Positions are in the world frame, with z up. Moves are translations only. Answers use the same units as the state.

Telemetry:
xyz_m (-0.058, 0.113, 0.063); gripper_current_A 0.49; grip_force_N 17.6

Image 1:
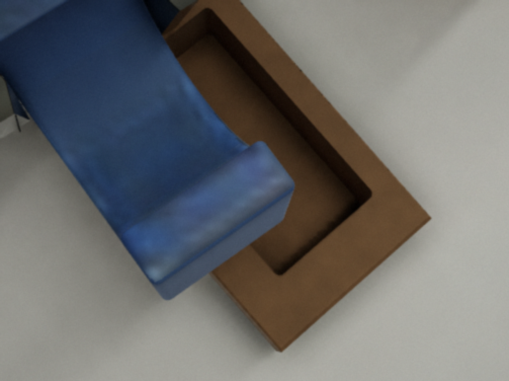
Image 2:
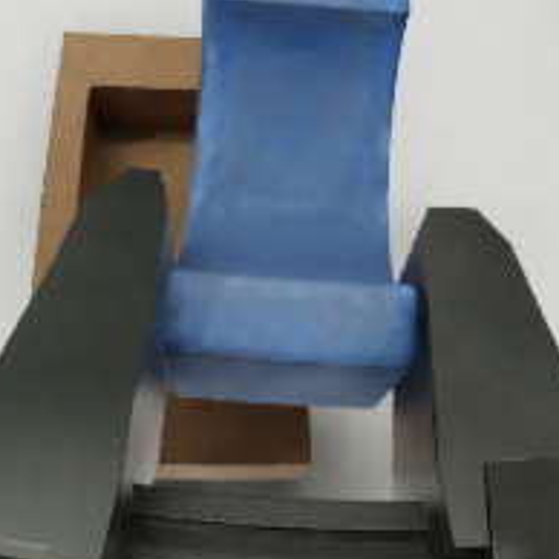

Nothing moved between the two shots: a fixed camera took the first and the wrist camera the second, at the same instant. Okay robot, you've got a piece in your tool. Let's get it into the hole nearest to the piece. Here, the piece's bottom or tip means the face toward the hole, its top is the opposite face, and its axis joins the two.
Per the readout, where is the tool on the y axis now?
0.113

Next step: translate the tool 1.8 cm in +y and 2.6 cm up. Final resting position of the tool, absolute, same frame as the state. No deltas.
(-0.058, 0.131, 0.089)
